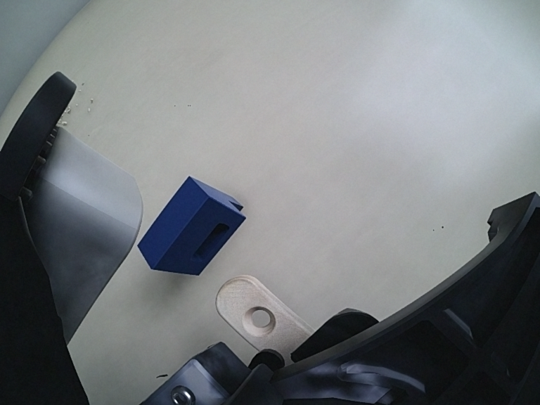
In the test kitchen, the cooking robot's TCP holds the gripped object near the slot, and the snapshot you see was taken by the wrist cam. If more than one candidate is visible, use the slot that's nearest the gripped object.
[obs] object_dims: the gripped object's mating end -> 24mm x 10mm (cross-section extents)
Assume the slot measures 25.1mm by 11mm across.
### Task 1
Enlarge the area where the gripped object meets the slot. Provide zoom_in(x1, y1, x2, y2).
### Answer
zoom_in(100, 170, 330, 400)
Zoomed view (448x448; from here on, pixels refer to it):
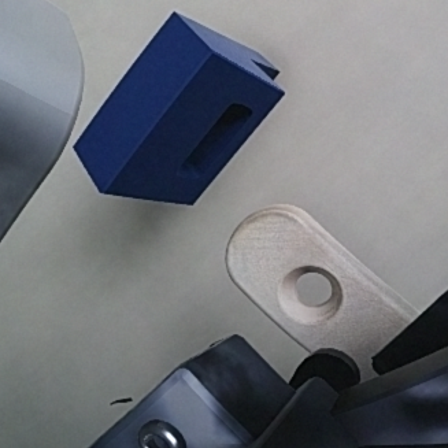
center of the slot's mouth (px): (214, 142)
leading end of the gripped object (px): (242, 221)
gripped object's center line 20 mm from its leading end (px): (303, 279)
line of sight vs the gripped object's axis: 85°
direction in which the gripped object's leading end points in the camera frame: [-0.72, -0.67, 0.17]
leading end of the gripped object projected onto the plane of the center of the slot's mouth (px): (193, 162)
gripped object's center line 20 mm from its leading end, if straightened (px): (298, 282)
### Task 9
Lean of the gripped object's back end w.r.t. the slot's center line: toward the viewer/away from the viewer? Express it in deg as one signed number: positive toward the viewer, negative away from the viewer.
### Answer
-18
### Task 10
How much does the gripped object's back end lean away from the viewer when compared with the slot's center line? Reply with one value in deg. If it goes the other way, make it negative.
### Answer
18
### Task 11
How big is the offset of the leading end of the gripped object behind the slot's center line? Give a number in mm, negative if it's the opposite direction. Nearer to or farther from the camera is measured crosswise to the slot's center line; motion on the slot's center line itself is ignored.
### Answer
0.7
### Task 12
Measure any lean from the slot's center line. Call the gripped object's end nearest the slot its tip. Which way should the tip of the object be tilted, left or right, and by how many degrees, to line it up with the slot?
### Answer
Right, 3 degrees
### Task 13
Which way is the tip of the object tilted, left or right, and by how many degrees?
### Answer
Left, 3 degrees
